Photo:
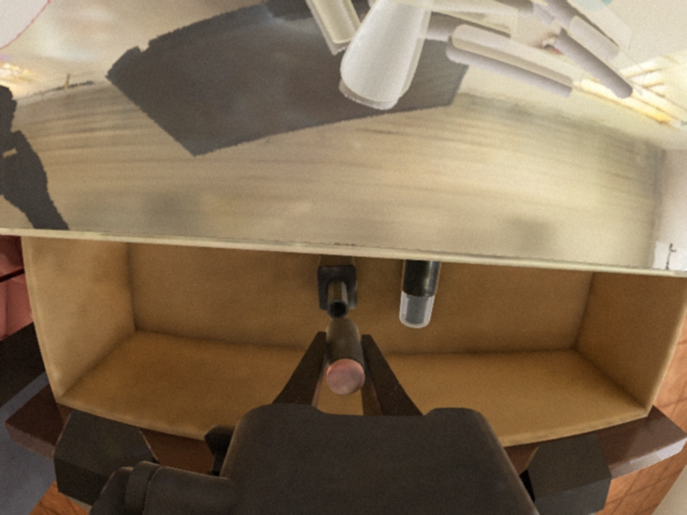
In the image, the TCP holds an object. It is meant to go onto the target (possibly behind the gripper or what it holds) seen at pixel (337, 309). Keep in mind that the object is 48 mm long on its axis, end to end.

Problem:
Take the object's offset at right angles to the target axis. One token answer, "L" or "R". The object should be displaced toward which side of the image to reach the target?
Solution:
L
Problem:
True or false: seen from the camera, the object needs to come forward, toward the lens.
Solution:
True
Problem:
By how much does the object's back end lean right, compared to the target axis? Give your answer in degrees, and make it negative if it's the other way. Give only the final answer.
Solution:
1
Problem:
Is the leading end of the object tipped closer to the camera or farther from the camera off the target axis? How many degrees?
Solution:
Farther, 1°
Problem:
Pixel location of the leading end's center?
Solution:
x=342, y=332
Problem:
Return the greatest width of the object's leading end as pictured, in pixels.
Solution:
33 px
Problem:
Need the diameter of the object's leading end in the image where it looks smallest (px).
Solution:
30 px
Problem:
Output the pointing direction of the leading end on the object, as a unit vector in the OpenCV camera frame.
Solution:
[-0.03, -0.20, 0.98]
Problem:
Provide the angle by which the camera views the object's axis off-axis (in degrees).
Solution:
24°
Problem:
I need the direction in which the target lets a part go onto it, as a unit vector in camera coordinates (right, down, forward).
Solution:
[-0.02, -0.22, 0.97]
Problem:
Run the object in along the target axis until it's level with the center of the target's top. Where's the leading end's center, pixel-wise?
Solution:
x=341, y=315
